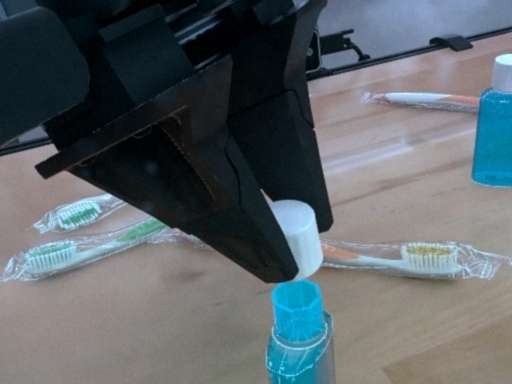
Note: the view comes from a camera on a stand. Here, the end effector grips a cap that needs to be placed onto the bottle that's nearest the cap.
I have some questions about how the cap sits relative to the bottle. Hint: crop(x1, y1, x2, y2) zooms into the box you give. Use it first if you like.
crop(230, 200, 370, 340)
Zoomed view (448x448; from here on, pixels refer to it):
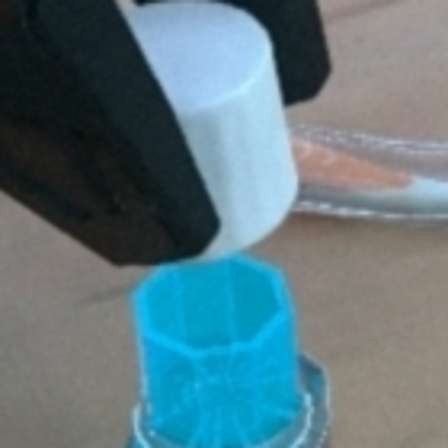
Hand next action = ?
Swing the cap's top 4.8 deg to the right, pivoting on its leading end. Shift the cap 1.5 mm to the right and 0.9 mm nearer to the camera. Then push it straight on.
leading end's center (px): x=189, y=197
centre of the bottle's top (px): x=213, y=302
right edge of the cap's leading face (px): x=297, y=180
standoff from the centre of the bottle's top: 14.0 mm
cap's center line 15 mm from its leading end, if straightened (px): x=179, y=80
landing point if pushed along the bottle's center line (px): x=199, y=298
